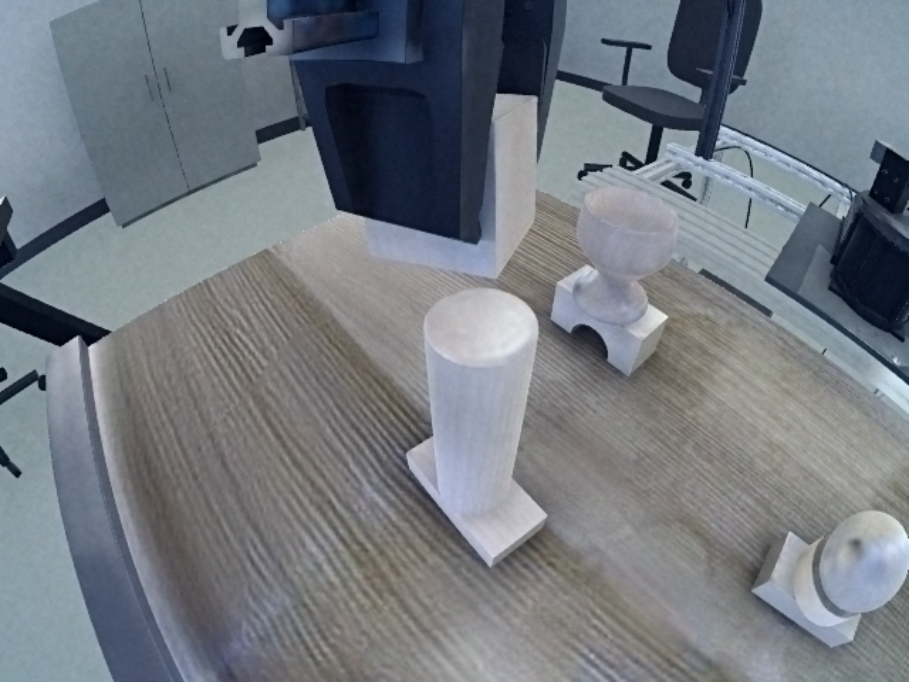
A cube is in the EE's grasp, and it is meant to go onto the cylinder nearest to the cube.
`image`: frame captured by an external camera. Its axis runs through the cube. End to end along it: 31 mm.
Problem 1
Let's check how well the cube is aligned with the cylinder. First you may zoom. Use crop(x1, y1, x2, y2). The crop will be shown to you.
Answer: crop(300, 70, 610, 380)
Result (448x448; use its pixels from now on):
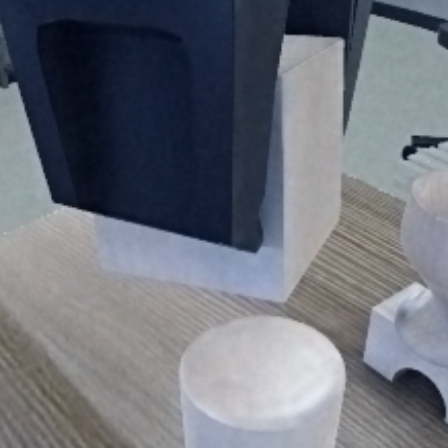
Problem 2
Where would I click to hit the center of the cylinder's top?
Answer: [262, 365]
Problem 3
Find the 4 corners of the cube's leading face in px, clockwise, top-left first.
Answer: [100, 270], [186, 197], [341, 219], [284, 305]
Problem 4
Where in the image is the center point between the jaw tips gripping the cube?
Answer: [217, 183]
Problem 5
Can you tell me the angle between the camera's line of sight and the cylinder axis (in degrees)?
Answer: 47
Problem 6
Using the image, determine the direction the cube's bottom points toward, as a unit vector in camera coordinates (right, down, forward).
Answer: [0.05, 0.76, 0.65]
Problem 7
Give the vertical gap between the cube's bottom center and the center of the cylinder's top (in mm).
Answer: 23
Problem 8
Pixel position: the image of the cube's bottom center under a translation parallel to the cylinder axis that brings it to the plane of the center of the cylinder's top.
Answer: [228, 349]
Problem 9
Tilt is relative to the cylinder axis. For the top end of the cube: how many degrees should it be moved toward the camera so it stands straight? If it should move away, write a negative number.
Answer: +5°
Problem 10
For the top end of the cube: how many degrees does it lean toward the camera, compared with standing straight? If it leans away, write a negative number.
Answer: -5°
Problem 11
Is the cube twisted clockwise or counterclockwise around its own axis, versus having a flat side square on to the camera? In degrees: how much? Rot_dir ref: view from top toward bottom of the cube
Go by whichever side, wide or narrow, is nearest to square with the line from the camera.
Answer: 25 deg clockwise
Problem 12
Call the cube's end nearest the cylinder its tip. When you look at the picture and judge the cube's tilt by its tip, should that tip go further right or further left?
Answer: The tip should go further left.
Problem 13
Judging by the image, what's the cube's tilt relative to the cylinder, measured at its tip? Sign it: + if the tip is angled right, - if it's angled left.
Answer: 2°
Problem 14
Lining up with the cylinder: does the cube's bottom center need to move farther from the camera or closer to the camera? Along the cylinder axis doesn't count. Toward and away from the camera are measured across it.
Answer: closer
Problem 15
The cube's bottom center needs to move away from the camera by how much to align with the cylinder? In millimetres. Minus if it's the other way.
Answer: -4
